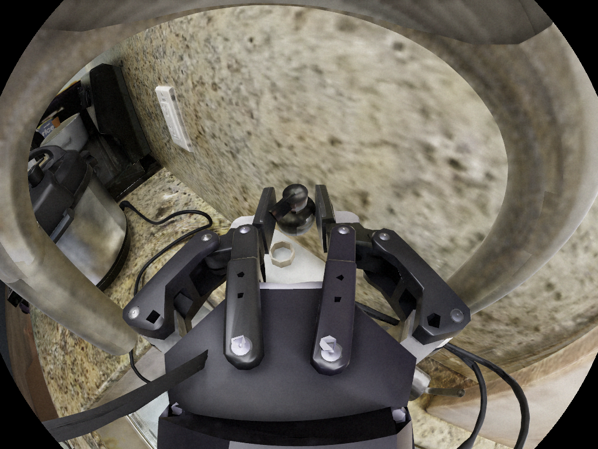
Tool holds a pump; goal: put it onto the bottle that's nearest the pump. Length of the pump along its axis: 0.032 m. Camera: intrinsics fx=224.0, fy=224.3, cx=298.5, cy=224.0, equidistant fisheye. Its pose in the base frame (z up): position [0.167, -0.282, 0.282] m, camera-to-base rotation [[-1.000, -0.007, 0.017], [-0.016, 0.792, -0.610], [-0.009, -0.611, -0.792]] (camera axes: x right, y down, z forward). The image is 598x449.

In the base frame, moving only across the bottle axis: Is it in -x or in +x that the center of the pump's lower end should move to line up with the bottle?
+x

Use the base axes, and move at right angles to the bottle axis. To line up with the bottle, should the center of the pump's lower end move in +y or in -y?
+y

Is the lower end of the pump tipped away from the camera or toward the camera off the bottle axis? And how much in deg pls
10° away

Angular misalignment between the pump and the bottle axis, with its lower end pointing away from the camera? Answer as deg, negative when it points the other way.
10

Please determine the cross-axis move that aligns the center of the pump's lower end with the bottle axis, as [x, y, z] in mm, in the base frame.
[11.1, 6.9, 0.0]

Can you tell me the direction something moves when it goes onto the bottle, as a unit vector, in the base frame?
[0.00, 0.00, -1.00]

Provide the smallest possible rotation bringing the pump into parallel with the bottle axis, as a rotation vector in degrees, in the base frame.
[10, 1, 0]

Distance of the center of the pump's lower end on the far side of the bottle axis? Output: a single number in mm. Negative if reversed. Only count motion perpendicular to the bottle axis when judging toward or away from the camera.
5.6

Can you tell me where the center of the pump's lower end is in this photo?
[295, 219]

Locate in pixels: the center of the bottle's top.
[281, 250]

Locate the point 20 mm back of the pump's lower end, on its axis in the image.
[295, 203]

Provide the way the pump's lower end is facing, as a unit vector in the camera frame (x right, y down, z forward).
[0.00, 0.46, 0.89]

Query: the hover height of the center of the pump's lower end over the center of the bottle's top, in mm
28.3

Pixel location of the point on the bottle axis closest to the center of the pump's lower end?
[278, 228]

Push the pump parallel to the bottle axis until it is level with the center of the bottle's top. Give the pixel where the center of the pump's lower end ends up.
[296, 243]
